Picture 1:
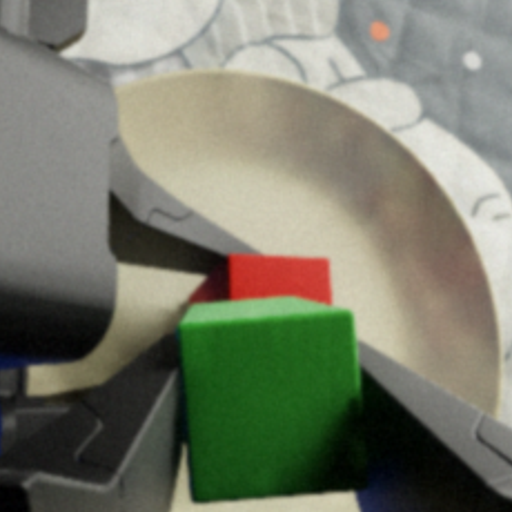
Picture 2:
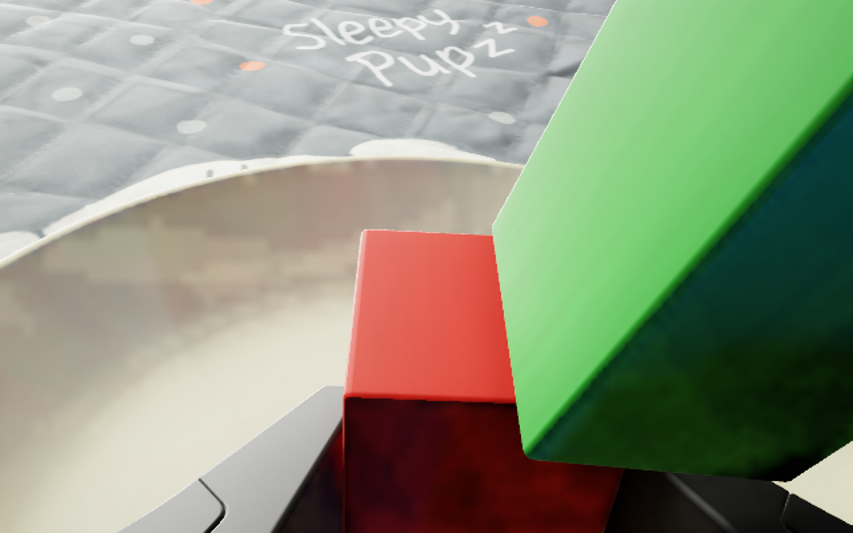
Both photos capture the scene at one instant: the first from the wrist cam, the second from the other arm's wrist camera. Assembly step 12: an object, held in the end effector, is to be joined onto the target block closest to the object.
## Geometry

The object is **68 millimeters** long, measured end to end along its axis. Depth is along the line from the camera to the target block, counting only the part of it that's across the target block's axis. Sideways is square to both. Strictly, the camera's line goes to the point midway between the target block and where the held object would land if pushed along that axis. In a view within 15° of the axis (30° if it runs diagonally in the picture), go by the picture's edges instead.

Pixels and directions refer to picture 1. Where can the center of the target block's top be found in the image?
[282, 308]

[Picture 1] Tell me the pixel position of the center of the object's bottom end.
[245, 352]

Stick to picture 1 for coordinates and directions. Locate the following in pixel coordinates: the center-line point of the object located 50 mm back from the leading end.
[262, 386]

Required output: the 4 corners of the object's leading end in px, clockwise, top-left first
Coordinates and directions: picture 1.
[189, 304], [292, 295], [301, 399], [199, 408]

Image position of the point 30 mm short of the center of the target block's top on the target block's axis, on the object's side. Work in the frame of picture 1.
[324, 285]

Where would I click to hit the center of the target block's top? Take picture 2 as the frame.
[486, 304]

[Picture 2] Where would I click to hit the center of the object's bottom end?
[629, 348]

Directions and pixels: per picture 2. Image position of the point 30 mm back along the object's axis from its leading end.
[823, 134]

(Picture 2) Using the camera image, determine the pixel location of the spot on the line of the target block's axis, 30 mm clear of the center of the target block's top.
[520, 69]

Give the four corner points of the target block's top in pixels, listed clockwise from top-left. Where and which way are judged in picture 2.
[360, 222], [595, 234], [648, 410], [340, 397]

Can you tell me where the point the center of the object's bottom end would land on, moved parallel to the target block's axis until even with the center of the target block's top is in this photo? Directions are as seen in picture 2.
[617, 389]

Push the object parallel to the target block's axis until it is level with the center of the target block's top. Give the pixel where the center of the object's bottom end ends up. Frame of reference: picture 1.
[239, 354]

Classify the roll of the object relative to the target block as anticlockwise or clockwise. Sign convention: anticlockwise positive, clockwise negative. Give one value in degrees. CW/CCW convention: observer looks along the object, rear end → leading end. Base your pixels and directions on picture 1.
5

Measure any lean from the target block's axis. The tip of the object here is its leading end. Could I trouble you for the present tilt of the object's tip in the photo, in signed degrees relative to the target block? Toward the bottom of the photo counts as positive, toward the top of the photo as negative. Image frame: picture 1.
-7°

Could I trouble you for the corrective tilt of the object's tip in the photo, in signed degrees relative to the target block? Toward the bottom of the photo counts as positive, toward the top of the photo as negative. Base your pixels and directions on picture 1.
+7°

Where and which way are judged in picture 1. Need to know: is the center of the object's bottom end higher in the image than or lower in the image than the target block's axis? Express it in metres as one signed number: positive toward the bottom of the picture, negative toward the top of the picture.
0.006

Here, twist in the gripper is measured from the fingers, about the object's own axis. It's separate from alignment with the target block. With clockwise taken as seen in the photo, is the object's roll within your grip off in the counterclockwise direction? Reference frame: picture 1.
Yes

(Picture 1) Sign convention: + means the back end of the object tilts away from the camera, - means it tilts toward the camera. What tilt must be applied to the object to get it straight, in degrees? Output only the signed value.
+17

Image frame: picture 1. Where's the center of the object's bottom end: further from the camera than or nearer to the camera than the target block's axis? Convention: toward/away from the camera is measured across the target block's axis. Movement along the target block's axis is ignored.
Nearer

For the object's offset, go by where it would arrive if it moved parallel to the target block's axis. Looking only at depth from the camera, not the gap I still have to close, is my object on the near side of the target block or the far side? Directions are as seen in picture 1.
It's on the near side.

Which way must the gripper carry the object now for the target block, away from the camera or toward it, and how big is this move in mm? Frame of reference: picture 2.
Away from the camera, 9 mm.

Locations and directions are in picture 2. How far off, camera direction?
9 mm too close to the camera.
